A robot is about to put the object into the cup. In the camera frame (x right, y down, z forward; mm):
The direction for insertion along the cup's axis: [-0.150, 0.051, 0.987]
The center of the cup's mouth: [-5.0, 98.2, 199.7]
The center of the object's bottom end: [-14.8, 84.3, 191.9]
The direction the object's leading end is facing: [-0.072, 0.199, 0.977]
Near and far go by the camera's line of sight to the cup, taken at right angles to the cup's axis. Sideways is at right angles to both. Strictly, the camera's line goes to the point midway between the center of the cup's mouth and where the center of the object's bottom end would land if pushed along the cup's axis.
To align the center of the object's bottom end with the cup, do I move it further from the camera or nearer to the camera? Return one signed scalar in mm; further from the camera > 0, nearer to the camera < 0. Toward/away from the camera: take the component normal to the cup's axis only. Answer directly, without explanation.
15.7

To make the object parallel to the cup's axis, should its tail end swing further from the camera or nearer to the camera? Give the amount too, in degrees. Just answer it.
9° further

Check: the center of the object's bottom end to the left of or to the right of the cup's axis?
Left

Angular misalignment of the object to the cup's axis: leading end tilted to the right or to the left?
Right
